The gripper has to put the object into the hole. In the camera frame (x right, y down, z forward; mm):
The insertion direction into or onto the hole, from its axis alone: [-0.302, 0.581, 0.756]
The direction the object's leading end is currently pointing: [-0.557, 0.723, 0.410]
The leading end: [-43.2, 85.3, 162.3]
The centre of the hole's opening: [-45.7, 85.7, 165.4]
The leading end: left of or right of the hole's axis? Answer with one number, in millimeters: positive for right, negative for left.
+2
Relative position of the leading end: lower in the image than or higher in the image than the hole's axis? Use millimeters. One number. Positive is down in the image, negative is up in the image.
+2
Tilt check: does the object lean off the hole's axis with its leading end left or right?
Left
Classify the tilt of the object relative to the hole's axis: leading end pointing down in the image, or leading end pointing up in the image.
Down
